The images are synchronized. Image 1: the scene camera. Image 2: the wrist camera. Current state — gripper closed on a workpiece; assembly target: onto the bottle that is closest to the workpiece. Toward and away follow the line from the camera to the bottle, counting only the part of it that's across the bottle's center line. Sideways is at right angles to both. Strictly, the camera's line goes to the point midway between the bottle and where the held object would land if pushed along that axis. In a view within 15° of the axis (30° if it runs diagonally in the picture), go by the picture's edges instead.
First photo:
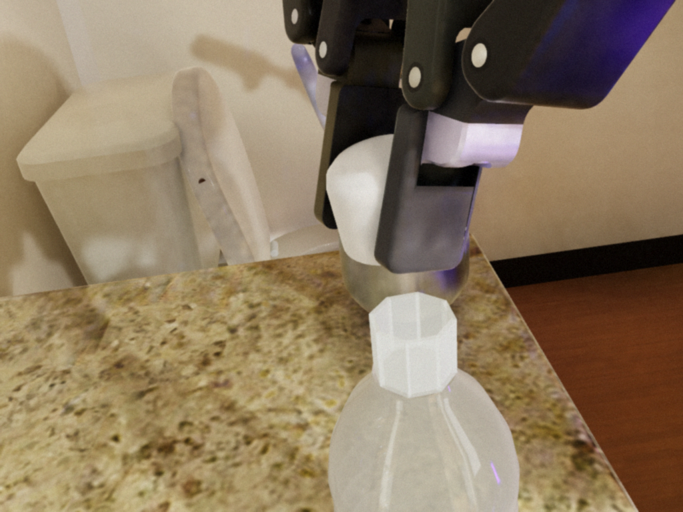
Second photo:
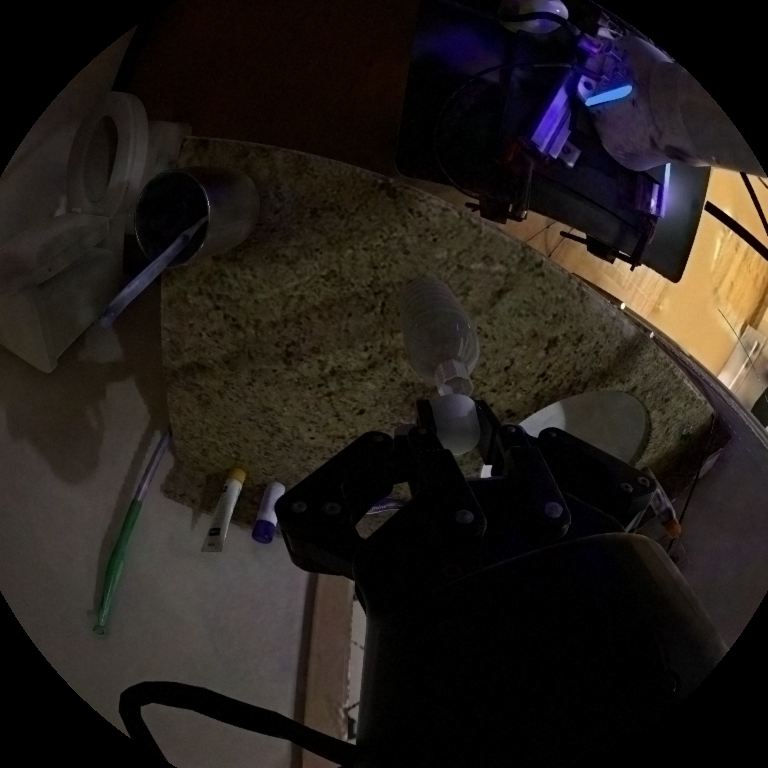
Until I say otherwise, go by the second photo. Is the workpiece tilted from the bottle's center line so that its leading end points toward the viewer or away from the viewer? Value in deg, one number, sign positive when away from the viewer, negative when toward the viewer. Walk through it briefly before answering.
If it were straight, the workpiece would be seen about 42° from end-on
It's seen about 51° from end-on
Its rear end leans 51 - 42 = 9° away from the viewer, so its leading end points toward the viewer
So: -9
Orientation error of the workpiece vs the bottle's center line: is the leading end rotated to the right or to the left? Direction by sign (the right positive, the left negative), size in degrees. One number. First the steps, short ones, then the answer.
Leading end at (451, 410)
20 mm back along its center line: (455, 439)
If it were straight, that would be at (457, 435)
The difference has a component of 3.0 px to the left
At about 1.92 px/mm, that's 3.0 / 1.92 = 1.6 mm
Its rear end leans asin(1.6 / 20) = 5° that way, so its leading end points to the right
So: 5
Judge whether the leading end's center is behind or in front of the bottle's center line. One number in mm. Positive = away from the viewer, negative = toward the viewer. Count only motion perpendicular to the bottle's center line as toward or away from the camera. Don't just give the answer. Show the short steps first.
The second photo: leading end at (451, 410), bottle at (456, 389)
The first photo: leading end at (396, 233), bottle at (411, 316)
Let g be the gap along the axis, d the offset away from the second photo's camera, and s the offset to the right in the second photo
s ≈ -6.6 mm
In the second photo it looks 10.3 mm out along the axis: 0.62 g + 0.78 d + 0.02 s = 10.3
In the first photo it looks 21.6 mm out along the axis: 0.81 g - 0.46 d - 0.37 s = 21.6
Solving: g = 21.5 mm, d = -3.7 mm
So: -3.7
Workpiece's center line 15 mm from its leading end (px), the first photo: (384, 182)
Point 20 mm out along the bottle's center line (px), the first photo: (408, 251)
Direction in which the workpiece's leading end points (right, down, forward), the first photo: [0.25, 0.81, 0.54]
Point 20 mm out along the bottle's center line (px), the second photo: (462, 410)
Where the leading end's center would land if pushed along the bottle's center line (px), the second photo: (445, 388)
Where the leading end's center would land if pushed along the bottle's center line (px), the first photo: (400, 301)
